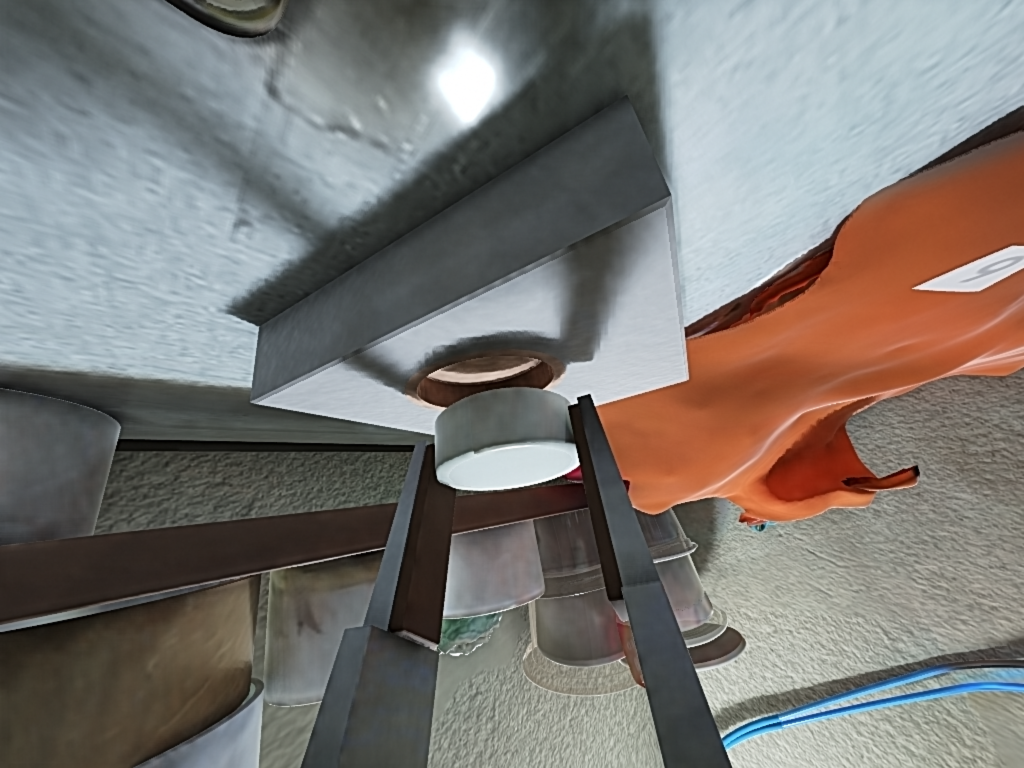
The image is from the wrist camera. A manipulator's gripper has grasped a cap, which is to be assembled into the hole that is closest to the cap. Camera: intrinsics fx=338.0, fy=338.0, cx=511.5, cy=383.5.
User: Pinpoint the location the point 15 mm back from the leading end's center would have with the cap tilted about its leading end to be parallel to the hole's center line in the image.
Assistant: (512, 469)
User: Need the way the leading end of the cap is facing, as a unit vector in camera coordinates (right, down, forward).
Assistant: [-0.13, -0.86, 0.50]
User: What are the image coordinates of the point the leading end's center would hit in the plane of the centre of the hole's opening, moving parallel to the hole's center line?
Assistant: (499, 384)
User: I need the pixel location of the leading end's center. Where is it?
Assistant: (504, 419)
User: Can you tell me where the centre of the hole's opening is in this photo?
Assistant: (487, 386)
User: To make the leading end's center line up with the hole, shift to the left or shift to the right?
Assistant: Left
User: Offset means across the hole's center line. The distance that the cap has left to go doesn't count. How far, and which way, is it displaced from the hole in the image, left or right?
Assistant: 4 mm right
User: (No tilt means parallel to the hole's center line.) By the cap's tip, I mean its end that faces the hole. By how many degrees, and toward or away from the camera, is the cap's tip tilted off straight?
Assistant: 9.4 degrees, away from the camera.
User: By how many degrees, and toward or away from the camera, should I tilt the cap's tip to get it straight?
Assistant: 9.4 degrees, toward the camera.
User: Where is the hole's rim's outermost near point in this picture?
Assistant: (481, 357)
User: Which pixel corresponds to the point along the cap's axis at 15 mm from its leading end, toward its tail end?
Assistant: (510, 468)
